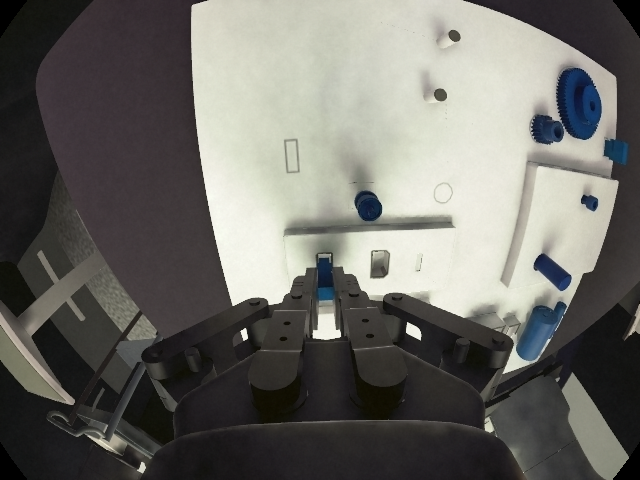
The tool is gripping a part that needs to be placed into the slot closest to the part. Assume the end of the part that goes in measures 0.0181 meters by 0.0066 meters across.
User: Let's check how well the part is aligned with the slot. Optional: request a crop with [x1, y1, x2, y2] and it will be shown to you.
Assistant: [270, 220, 370, 320]
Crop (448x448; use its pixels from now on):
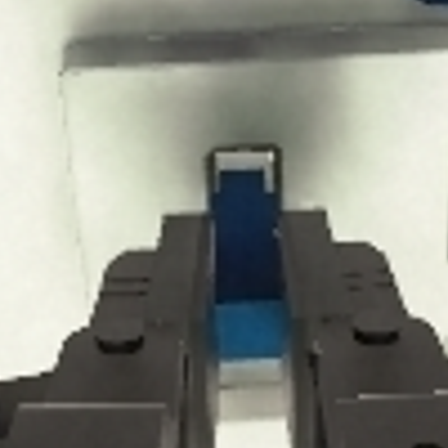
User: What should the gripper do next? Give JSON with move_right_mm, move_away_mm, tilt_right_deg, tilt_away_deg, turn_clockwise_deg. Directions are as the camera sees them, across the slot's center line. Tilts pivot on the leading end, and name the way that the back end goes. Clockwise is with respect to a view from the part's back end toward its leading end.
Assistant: {"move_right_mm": 0.0, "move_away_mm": 0.0, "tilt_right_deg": 0, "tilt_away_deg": -2, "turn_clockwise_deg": 2}
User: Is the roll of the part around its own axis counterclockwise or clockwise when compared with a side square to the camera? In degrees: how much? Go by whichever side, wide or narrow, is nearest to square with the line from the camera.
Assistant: 2 deg counterclockwise
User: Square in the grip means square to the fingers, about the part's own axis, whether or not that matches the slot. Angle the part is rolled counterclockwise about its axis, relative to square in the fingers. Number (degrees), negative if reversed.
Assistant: 3
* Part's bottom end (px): x=247, y=220
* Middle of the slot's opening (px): x=247, y=212
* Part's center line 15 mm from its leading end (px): x=250, y=281
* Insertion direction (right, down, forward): [-0.01, -0.43, 0.90]
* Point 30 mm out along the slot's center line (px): x=252, y=335
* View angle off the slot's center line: 31 deg
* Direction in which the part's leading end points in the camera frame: [-0.01, -0.45, 0.89]
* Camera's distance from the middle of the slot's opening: 17.3 cm
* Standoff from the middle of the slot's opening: 2 mm
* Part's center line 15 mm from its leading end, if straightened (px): x=249, y=278
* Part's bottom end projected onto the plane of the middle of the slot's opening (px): x=246, y=211
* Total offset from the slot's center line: 0 mm
